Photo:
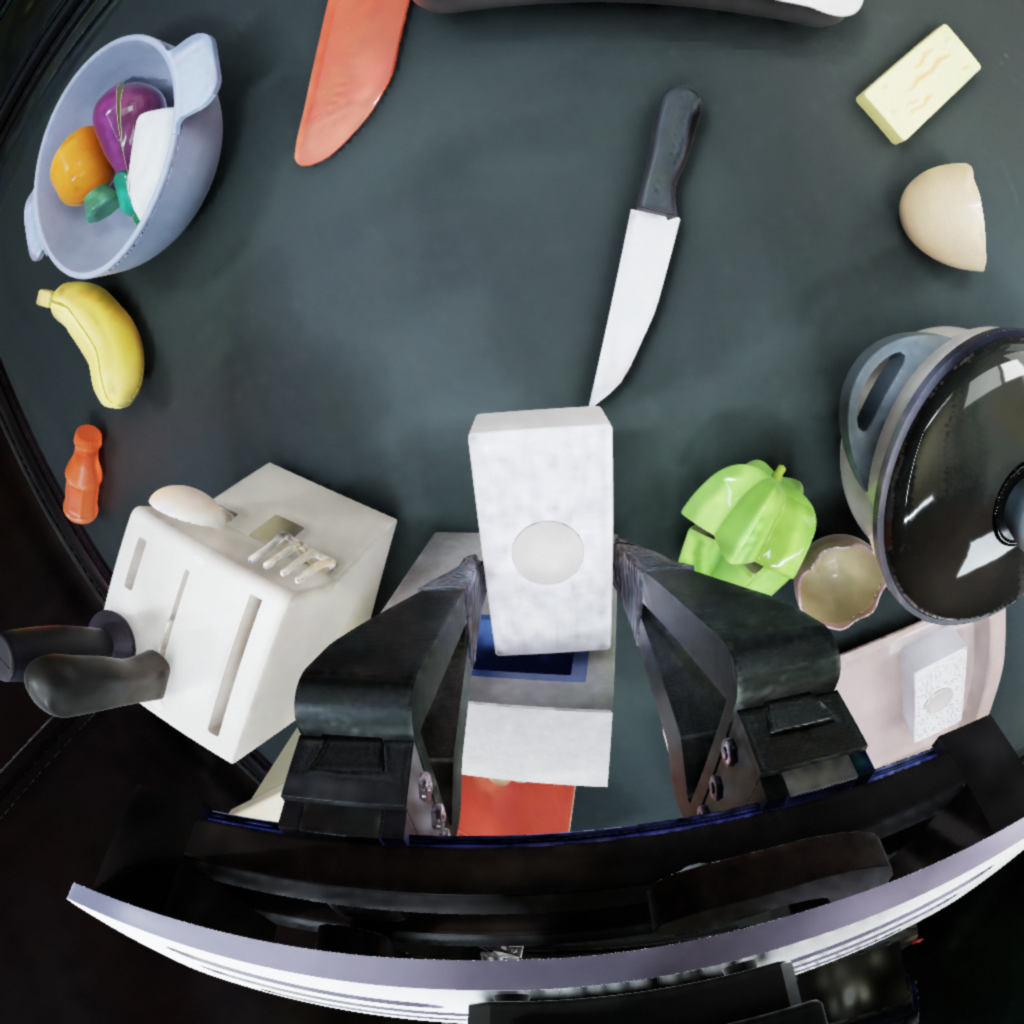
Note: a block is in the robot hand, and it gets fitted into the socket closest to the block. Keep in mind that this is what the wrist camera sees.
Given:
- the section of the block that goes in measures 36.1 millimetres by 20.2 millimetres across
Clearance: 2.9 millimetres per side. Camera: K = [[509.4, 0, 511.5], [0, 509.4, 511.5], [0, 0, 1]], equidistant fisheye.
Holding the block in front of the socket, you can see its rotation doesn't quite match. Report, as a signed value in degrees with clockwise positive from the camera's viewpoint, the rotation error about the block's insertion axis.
-9 degrees
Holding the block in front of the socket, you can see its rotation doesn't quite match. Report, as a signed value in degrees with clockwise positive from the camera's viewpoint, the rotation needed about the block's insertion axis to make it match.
+9 degrees
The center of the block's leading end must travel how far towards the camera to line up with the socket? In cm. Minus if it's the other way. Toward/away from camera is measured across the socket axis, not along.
0.12
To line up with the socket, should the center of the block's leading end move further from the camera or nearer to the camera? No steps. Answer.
Nearer
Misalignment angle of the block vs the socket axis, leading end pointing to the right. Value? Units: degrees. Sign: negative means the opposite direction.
0
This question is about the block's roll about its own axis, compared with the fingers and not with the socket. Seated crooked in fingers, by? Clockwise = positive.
+2°
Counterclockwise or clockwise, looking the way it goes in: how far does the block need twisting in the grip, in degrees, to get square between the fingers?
counterclockwise, 2 degrees
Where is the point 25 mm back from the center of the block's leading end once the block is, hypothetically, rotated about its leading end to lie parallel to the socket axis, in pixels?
(548, 568)
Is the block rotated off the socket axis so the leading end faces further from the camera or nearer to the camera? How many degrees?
0°
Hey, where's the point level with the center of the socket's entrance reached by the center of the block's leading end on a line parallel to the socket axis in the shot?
(552, 639)
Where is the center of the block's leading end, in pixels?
(552, 633)
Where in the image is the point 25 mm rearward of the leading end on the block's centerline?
(548, 569)
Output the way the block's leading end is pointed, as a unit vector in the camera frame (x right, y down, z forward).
[0.08, 0.90, 0.42]
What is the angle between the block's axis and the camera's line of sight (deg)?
51
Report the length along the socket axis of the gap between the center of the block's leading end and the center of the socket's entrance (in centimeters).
0.22
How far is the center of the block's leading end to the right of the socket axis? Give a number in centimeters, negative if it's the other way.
1.39
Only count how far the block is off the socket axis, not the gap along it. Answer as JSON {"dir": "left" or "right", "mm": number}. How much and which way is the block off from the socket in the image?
{"dir": "right", "mm": 13.9}
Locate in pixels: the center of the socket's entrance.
(510, 644)
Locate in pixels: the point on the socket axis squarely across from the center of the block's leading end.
(510, 639)
